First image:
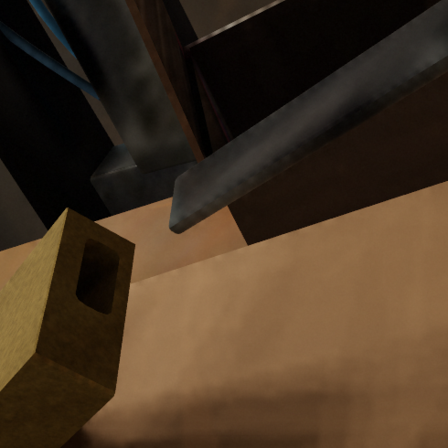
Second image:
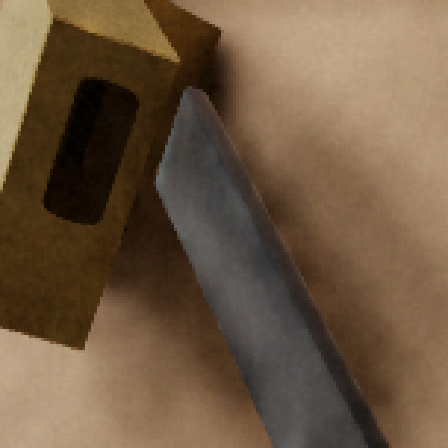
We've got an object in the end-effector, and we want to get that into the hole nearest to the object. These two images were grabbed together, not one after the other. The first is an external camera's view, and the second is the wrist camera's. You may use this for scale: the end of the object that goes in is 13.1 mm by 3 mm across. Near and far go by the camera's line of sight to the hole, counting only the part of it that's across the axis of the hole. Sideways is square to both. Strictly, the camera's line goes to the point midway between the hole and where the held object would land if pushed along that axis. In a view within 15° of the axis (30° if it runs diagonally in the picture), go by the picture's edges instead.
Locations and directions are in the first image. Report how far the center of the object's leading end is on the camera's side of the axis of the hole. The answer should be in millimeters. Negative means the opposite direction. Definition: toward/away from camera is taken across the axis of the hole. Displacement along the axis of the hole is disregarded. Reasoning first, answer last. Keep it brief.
The first image: leading end at (175, 206), hole at (98, 275)
The second image: leading end at (178, 136), hole at (90, 152)
Let g be the gap along the axis, d the offset away from the first image's camera, and s the offset to the right in the first image
s ≈ 2.2 mm
In the first image it looks 19.1 mm out along the axis: 0.78 g + 0.63 d - 0.01 s = 19.1
In the second image it looks 10.2 mm across the axis (right is positive): 0.87 d + 0.49 s = 10.2
Solving: g = 16.0 mm, d = 10.5 mm
Answer: -10.5

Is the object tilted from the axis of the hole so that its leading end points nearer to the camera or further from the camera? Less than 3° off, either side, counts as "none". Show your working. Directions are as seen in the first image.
If it were straight, the object would be seen about 57° from end-on
It's seen about 52° from end-on
Its tail end leans 57 - 52 = 5° nearer to the camera, so its leading end points further from the camera
Answer: Further

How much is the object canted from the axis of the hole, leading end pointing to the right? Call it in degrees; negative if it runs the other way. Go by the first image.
-12
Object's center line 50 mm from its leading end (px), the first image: (398, 63)
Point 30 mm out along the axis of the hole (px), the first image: (190, 172)
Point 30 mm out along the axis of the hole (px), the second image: (121, 232)
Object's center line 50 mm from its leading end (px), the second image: (300, 387)
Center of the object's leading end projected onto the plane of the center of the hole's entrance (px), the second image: (158, 99)
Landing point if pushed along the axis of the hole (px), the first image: (129, 258)

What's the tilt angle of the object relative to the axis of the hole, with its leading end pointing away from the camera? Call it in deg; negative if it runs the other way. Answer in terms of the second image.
-13

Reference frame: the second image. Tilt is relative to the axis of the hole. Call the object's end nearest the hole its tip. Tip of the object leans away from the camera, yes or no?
No

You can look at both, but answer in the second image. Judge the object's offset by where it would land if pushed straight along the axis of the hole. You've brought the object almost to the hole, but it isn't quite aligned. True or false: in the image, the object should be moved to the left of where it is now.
True

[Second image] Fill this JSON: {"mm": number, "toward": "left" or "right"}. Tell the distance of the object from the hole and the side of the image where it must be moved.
{"mm": 10.4, "toward": "left"}

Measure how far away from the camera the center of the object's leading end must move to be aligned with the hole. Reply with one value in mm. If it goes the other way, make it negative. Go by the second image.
+2.5

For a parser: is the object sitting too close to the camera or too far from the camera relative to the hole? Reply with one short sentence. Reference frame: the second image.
It is too close to the camera.
